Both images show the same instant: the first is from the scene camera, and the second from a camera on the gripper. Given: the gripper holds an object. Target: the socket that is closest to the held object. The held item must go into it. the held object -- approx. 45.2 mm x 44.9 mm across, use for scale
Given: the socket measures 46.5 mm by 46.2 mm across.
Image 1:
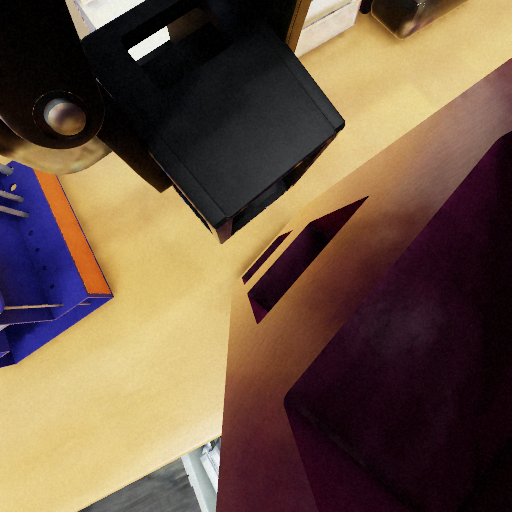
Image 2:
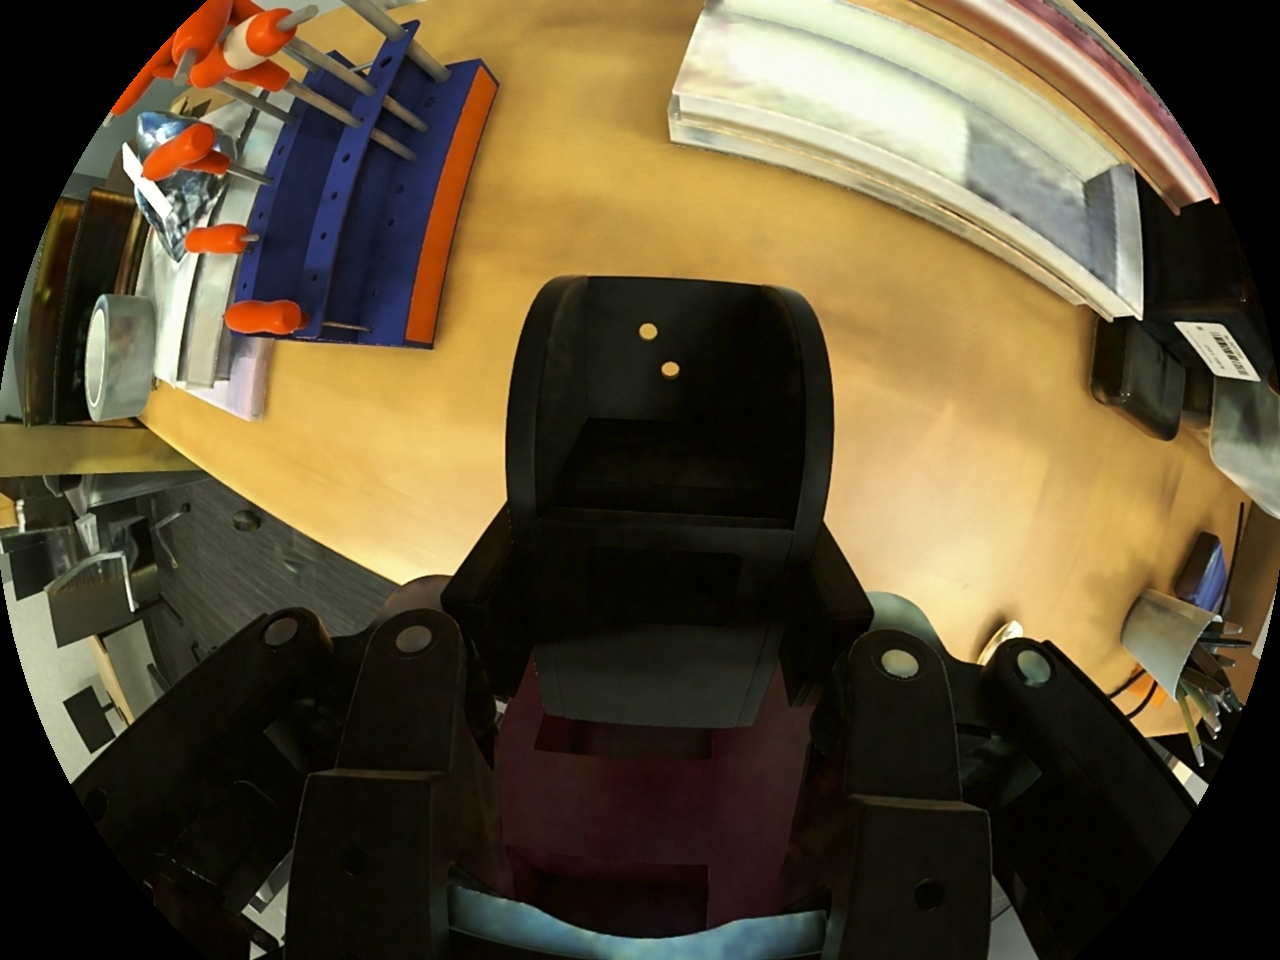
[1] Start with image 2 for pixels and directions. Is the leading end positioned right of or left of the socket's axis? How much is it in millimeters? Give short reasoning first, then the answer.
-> Leading end at (653,649), socket at (630,687)
Gap along the axis ≈ 20.5 mm
Pushed straight in, it lands at (660,696)
Its miss has a component of 28.2 px right
Scale that way ≈ 3.58 px/mm
Offset = 28.2 / 3.58 = 7.9 mm
So: right, 7.9 mm
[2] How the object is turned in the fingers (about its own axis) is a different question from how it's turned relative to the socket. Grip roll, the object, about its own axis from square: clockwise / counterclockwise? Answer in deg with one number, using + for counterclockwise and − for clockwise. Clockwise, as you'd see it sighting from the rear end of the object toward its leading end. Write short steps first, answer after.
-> Across its leading end, its midline runs from (563,641) to (743,651)
Square in the fingers, that would run from (563,641) to (744,652)
So it's rolled about 1° counterclockwise
So: 1
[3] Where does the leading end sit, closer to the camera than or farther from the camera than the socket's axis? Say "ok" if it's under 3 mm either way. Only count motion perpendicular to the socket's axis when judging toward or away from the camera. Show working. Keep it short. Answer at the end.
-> Image 2: leading end at (653,649), socket at (630,687)
Image 1: leading end at (268,200), socket at (291,257)
Let g be the gap along the axis, d the offset away from image 2's camera, and s the offset to the right in image 2
s ≈ 7.9 mm
In image 2 it looks 8.1 mm out along the axis: 0.61 g + 0.79 d - 0.04 s = 8.1
In image 1 it looks 19.8 mm out along the axis: 0.98 g + 0.19 d + 0.08 s = 19.8
Solving: g = 20.6 mm, d = -5.2 mm
So: closer
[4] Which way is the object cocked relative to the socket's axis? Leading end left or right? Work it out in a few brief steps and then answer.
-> Leading end at (653,649)
50 mm back along its center line: (666,463)
If it were straight, that would be at (627,463)
The difference has a component of 37.8 px right
At about 5.48 px/mm, that's 37.8 / 5.48 = 6.9 mm
Its rear end leans asin(6.9 / 50) = 8° that way, so its leading end points left
So: left
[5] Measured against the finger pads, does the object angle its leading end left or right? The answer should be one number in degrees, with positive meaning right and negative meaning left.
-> -2
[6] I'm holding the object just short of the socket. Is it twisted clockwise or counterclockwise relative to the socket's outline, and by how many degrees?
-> Counterclockwise, 2 degrees.
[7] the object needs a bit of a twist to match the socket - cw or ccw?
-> cw
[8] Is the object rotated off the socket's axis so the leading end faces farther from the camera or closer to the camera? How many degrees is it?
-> farther, 2°
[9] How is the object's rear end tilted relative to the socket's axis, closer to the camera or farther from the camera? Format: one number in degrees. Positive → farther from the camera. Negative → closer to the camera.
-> -2
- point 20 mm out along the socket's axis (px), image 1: (251,221)
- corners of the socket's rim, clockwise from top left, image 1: (309,222), (370,194), (257,325), (246,293)
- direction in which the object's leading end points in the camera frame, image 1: [0.64, 0.77, 0.06]
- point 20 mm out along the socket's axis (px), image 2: (620,641)
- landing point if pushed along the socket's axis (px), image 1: (309,239)
